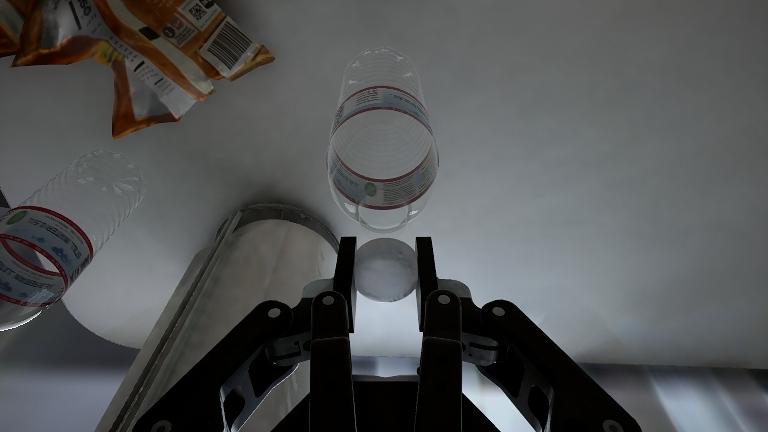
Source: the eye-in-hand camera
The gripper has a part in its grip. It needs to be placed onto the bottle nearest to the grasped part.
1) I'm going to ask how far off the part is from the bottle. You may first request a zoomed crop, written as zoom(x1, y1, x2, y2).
zoom(320, 180, 460, 320)
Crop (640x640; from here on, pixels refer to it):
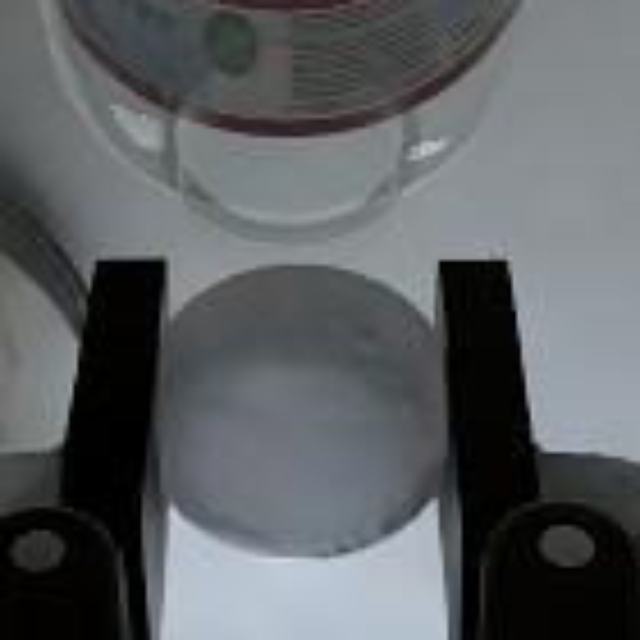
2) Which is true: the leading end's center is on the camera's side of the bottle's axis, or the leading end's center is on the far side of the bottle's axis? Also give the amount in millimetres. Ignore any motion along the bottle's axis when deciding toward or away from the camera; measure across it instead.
6.8 mm to the far side
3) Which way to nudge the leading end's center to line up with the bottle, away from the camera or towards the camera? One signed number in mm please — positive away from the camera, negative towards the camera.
-6.8
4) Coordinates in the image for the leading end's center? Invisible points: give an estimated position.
(300, 378)
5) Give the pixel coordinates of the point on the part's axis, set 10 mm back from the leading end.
(299, 450)
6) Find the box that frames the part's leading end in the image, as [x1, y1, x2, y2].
[151, 260, 448, 487]
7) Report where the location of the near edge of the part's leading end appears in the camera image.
(302, 259)
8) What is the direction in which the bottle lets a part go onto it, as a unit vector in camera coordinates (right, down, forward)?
[0.01, -0.57, 0.82]
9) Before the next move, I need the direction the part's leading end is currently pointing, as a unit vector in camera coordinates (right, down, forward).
[0.01, -0.57, 0.82]
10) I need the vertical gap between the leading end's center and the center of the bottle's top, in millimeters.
20.2
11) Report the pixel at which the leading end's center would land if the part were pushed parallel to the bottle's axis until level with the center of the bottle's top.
(302, 250)
